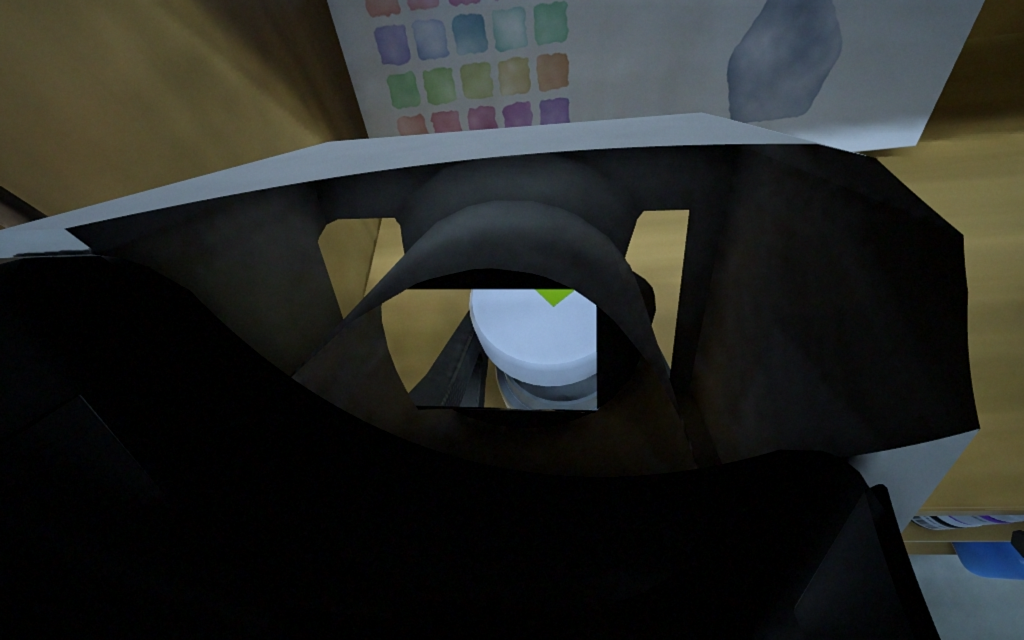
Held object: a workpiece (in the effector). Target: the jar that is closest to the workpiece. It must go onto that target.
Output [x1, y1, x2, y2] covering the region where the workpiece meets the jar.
[400, 180, 670, 450]
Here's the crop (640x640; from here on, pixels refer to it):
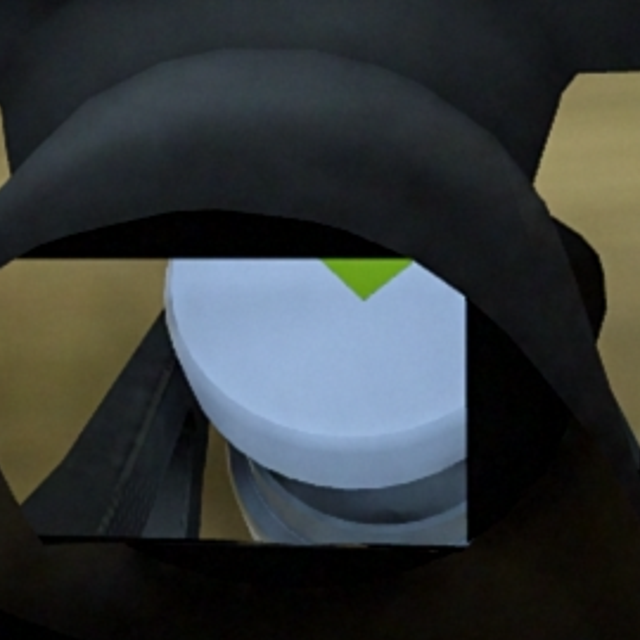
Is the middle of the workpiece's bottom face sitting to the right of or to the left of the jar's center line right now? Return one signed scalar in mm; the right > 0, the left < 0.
-2.7
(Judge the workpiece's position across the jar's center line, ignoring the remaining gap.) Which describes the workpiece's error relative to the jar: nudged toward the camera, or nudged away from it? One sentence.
It's nudged away from the camera.
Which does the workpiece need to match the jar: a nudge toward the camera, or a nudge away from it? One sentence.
It needs a nudge toward the camera.
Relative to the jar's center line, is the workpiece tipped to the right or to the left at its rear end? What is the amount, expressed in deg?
0°
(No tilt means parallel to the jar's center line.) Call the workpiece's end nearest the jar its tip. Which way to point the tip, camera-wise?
Toward the camera.
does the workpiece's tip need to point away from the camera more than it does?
no
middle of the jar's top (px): (379, 390)
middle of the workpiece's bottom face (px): (356, 323)
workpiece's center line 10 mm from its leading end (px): (353, 283)
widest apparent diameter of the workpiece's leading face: 354 px
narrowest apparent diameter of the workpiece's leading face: 306 px
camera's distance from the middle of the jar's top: 13.1 cm
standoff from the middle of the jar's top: 10.8 mm
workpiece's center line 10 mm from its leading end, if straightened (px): (353, 281)
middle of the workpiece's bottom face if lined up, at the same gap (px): (378, 353)
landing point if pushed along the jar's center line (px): (358, 361)
